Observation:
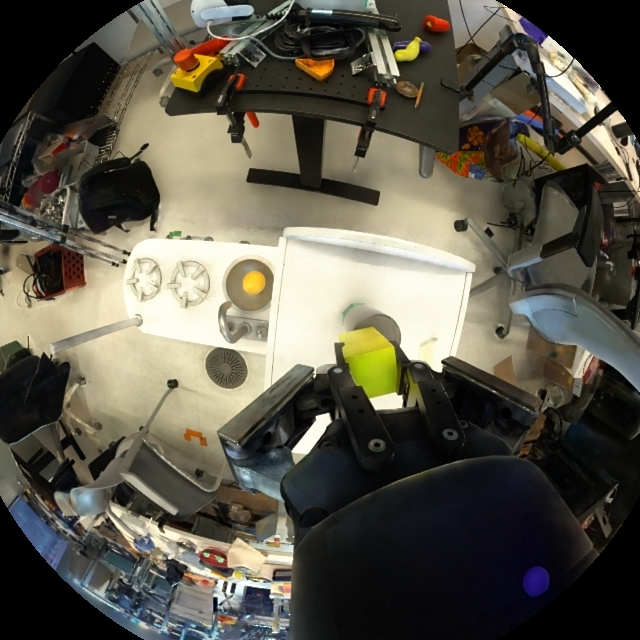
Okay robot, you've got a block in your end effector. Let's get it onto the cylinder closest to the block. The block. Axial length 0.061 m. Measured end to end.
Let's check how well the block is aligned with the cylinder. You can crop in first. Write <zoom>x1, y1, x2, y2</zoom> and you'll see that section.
<zoom>280, 270, 430, 420</zoom>
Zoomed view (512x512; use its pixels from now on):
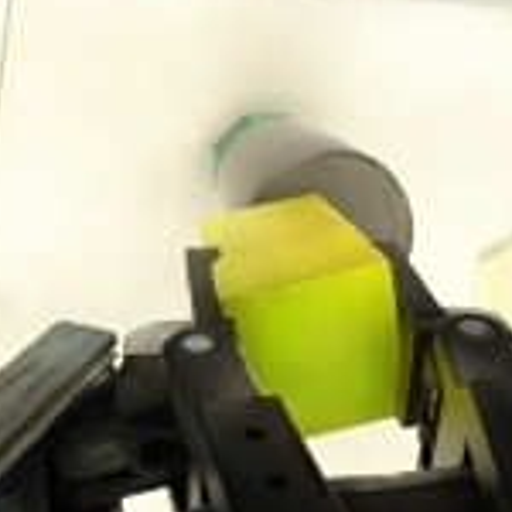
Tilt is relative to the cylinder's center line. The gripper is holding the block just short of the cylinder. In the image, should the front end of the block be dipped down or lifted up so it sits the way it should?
up
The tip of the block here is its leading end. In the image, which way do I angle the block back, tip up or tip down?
Tip up
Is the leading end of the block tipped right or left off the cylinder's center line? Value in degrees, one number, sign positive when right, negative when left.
+1
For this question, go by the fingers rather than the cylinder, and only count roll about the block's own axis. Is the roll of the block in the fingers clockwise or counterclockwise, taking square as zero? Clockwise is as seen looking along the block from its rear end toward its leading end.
counterclockwise
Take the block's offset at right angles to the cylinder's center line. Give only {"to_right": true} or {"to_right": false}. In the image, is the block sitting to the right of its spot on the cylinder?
{"to_right": false}
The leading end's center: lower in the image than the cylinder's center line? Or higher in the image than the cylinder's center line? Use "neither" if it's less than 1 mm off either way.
lower
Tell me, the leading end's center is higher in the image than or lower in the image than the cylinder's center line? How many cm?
0.48 cm lower
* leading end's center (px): (268, 265)
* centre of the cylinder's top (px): (331, 240)
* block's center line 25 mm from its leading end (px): (286, 297)
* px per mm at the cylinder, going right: 4.0
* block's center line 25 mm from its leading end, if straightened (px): (288, 301)
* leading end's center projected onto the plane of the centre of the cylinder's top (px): (266, 260)
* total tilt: 2°
